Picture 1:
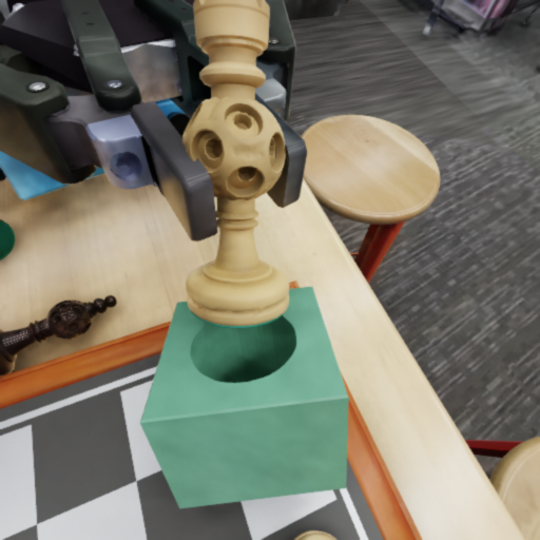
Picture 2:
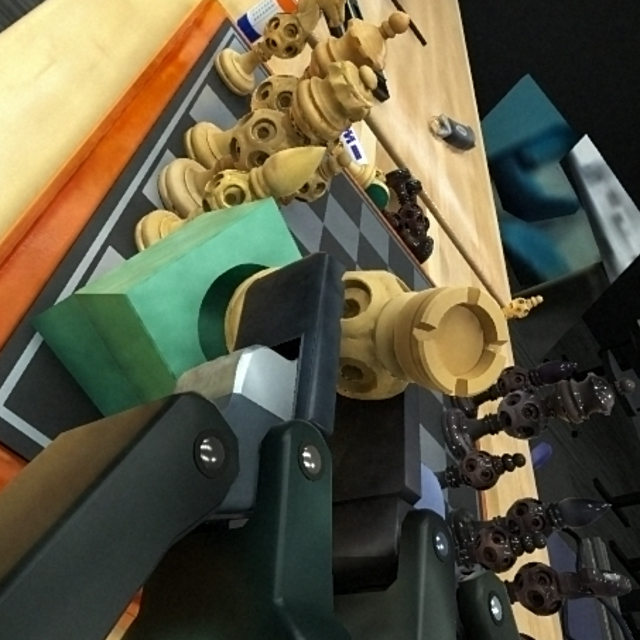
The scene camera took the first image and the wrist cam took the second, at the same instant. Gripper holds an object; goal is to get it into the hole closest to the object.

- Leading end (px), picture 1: (239, 304)
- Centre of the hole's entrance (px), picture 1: (243, 340)
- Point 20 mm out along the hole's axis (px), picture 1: (234, 289)
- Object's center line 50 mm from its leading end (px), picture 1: (236, 124)
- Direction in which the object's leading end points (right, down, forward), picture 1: [-0.02, 0.93, 0.36]
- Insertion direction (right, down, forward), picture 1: [0.10, 0.86, 0.50]
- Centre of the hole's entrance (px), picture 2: (251, 324)
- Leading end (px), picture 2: (276, 325)
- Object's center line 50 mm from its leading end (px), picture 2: (379, 331)
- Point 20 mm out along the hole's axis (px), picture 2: (293, 327)
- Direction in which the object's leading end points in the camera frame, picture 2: [-0.38, 0.05, 0.92]
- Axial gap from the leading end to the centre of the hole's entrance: 13.9 mm
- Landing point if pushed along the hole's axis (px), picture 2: (249, 323)
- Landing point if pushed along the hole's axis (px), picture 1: (245, 339)

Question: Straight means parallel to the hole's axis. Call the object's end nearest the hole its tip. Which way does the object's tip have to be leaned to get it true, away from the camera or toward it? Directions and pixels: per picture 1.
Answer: Away

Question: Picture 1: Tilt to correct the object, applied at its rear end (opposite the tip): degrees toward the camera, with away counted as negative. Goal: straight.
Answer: 8°

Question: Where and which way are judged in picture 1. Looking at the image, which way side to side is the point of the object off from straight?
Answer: Left

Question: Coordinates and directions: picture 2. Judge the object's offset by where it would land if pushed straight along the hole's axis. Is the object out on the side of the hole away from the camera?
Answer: No

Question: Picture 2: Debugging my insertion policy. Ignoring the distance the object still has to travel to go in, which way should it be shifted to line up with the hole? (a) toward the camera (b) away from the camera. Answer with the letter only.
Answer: b

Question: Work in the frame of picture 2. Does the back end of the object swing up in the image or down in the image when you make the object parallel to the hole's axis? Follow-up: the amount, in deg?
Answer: Down, 1°
